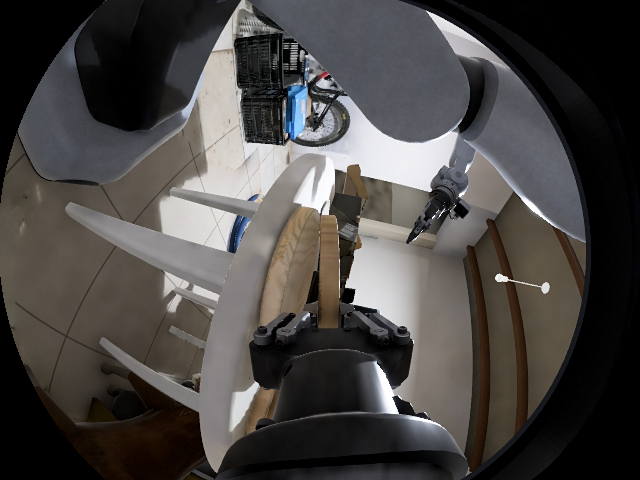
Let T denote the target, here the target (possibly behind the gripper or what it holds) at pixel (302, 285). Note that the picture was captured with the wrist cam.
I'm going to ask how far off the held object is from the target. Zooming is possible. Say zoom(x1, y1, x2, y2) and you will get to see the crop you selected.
zoom(190, 140, 450, 400)
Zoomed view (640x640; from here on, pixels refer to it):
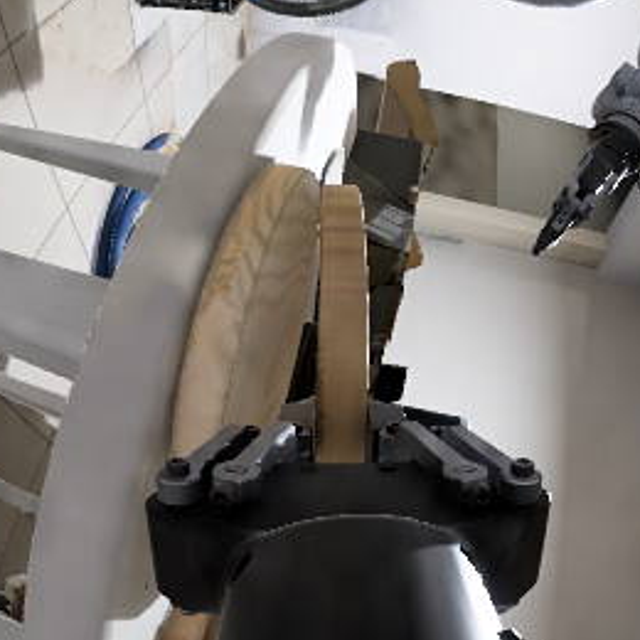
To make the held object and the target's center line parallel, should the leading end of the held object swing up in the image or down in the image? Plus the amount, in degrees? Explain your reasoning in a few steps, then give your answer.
Leading end at (318, 370)
10 mm back along its center line: (336, 370)
If it were straight, that would be at (335, 374)
The difference has a component of 3.7 px up in the image
At about 1.79 px/mm, that's 3.7 / 1.79 = 2.1 mm
Its back end leans asin(2.1 / 10) = 12° that way, so its leading end points down in the image
Final answer: 12° up
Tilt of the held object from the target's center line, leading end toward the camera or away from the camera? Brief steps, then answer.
If it were straight, the held object would be seen about 86° from end-on
It's seen about 90° from end-on
Its back end leans 90 - 86 = 4° away from the camera, so its leading end points toward the camera
Final answer: toward
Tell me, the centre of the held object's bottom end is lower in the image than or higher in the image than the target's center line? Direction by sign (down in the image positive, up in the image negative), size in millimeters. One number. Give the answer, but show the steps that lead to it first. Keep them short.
Leading end at (318, 370), target at (276, 357)
Gap along the axis ≈ 22.8 mm
Pushed straight on, it lands at (278, 360)
Its miss has a component of 2.4 px down in the image
Scale that way ≈ 1.8 px/mm
Offset = 2.4 / 1.8 = 1.3 mm
Final answer: 1.3
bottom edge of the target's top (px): (234, 533)
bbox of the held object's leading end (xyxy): [313, 185, 321, 555]
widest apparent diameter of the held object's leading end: 370 px
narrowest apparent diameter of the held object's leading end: 6 px
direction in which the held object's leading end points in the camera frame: [-1.00, -0.02, 0.01]
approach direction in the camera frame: [-0.97, -0.21, 0.11]
